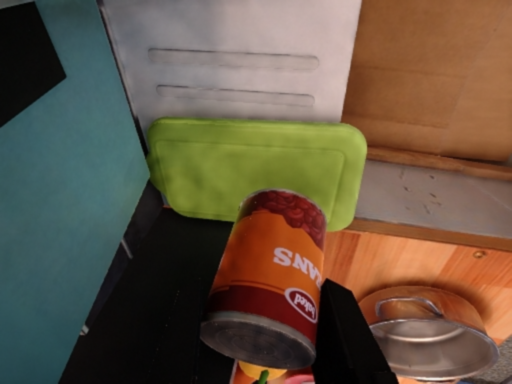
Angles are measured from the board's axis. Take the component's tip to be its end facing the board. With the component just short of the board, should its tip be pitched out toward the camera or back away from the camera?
Back away from the camera

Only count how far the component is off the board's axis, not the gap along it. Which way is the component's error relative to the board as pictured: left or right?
Right

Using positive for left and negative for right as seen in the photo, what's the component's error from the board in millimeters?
-24.4 mm

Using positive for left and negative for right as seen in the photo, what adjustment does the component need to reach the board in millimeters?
+24.4 mm

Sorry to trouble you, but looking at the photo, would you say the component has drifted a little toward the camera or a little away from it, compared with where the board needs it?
toward
